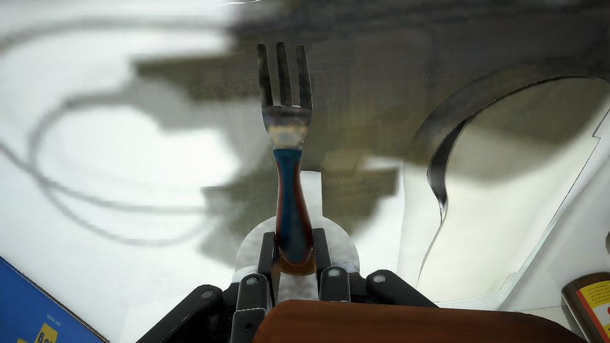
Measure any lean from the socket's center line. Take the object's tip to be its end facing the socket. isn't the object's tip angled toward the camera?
yes
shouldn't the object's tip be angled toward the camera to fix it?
no
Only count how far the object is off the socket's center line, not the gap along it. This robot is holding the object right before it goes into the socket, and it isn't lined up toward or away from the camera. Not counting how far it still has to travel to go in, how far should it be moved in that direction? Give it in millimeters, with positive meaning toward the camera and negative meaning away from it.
-3 mm
